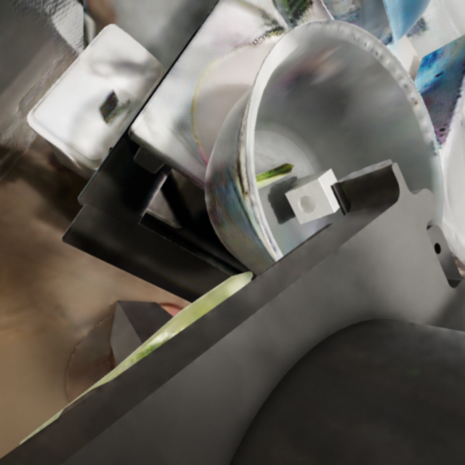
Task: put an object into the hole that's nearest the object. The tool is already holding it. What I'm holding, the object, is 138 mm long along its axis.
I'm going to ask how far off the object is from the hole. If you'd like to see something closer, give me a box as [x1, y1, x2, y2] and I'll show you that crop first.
[180, 160, 370, 350]
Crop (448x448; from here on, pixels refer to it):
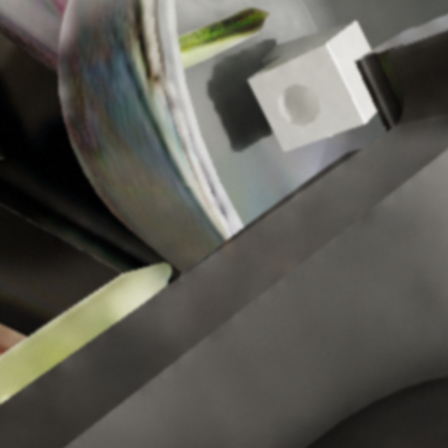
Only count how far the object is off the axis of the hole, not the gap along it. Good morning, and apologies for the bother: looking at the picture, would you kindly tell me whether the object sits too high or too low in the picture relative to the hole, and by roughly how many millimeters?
Too low, by 9 mm
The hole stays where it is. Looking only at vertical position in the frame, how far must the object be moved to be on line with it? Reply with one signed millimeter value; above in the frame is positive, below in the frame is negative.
+9 mm
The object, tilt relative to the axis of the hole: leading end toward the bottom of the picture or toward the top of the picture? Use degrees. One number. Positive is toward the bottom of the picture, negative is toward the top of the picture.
-1
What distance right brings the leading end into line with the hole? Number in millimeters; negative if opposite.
-6
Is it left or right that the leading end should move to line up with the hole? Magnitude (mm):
Left, 6 mm
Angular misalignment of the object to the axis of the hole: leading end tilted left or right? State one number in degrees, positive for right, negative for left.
4
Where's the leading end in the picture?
(166, 268)
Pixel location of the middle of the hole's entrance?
(298, 105)
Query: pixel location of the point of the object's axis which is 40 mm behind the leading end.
(74, 349)
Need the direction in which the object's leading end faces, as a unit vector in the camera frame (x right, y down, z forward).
[0.62, -0.40, 0.68]
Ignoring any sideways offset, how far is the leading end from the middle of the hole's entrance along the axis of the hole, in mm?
118 mm
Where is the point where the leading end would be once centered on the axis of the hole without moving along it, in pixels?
(149, 236)
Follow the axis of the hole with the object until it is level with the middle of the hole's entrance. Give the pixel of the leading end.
(309, 127)
